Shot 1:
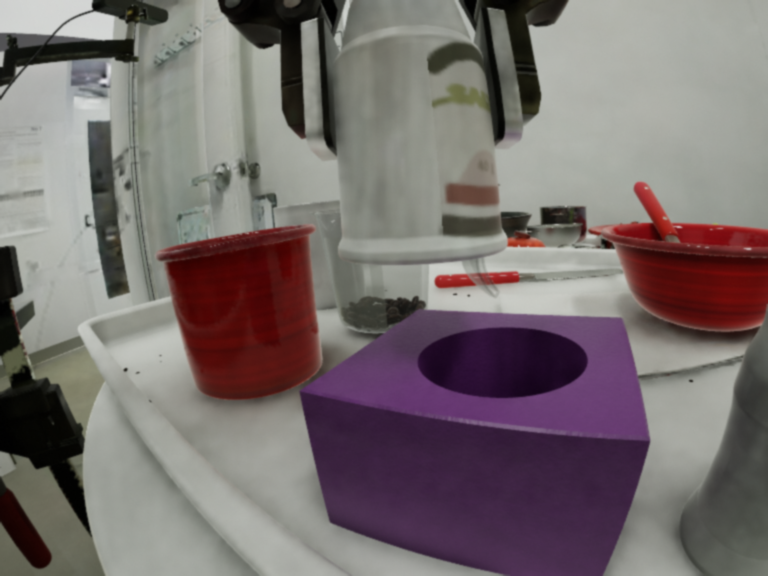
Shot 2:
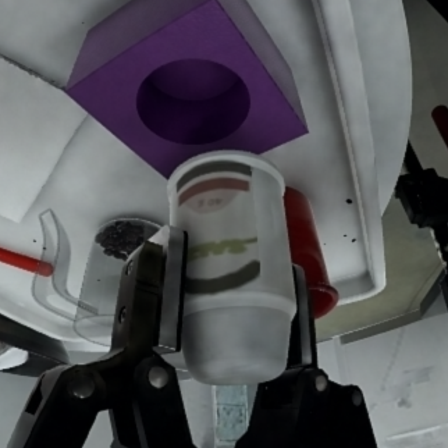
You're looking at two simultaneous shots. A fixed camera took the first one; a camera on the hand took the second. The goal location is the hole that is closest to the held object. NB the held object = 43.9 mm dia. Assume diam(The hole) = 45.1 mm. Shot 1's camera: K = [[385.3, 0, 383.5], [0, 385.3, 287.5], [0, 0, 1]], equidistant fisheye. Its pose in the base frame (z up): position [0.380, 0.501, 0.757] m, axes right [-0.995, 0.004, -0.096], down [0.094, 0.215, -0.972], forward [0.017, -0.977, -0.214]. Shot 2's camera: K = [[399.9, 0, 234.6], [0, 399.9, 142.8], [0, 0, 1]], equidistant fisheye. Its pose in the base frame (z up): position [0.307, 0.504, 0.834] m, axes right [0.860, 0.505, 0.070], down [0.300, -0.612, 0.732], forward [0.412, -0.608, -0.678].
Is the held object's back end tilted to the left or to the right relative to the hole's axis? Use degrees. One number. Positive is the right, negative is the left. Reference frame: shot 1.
1
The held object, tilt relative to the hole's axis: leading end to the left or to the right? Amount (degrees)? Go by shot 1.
left, 1°
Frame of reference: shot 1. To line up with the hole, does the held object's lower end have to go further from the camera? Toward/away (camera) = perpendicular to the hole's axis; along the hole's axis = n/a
no
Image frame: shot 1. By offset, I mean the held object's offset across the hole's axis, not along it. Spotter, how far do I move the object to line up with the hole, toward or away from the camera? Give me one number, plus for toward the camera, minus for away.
+5.5 mm
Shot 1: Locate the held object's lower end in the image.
(423, 251)
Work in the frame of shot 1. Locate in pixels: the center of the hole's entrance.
(502, 355)
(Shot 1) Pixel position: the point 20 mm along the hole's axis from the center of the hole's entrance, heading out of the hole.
(501, 281)
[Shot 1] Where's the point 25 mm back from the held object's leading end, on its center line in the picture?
(416, 155)
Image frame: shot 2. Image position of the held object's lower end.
(225, 187)
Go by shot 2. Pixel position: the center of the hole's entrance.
(193, 105)
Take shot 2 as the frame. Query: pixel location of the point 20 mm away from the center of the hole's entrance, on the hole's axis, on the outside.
(192, 143)
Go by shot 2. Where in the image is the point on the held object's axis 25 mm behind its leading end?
(229, 245)
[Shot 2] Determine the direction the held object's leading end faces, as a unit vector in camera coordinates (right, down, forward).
[-0.06, -0.72, 0.69]
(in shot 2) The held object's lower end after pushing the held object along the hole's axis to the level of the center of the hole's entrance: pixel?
(222, 134)
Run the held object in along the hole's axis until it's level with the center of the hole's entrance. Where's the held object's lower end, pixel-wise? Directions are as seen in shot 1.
(430, 350)
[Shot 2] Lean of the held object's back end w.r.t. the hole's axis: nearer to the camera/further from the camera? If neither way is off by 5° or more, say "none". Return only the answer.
none
